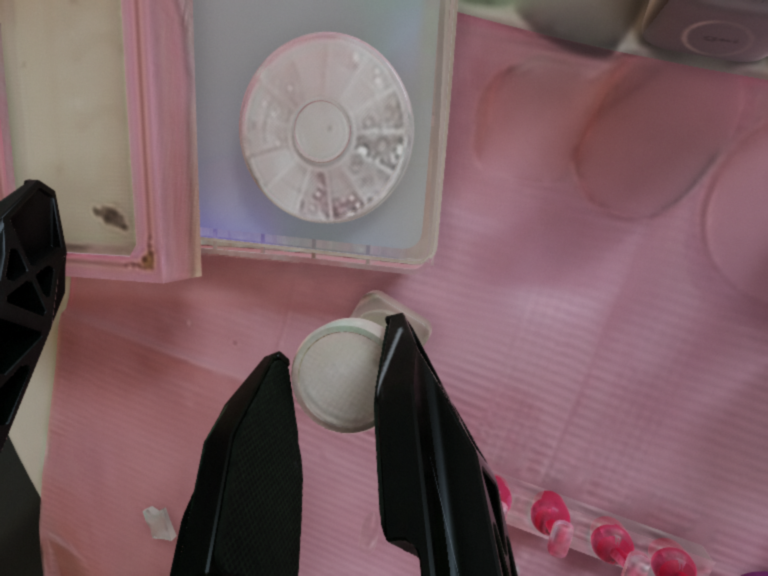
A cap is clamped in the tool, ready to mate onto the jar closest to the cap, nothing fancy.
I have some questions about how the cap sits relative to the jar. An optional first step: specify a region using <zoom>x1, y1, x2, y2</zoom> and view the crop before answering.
<zoom>270, 240, 480, 450</zoom>
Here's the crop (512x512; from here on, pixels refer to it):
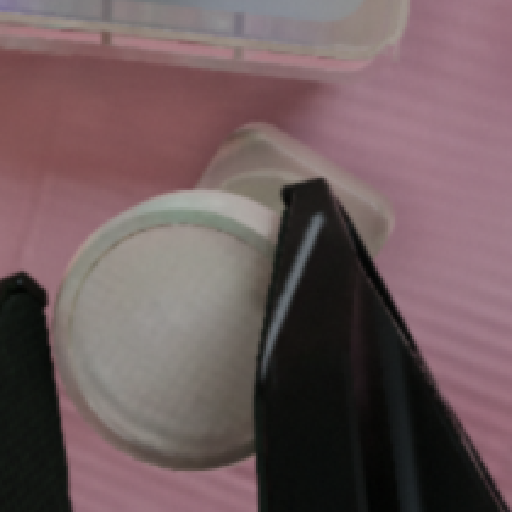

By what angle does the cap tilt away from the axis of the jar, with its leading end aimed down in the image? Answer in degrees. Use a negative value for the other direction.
1.0

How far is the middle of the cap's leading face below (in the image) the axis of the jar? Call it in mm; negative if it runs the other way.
-5.2

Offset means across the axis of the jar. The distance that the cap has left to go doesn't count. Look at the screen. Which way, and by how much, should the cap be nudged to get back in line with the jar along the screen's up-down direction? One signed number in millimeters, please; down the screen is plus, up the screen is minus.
+5.2 mm

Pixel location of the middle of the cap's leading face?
(200, 322)

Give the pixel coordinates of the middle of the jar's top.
(260, 253)

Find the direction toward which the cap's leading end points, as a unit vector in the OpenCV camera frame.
[0.21, -0.13, 0.97]

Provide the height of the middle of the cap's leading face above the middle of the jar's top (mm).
45.7

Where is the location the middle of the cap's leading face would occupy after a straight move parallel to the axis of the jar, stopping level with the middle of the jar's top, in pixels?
(291, 222)
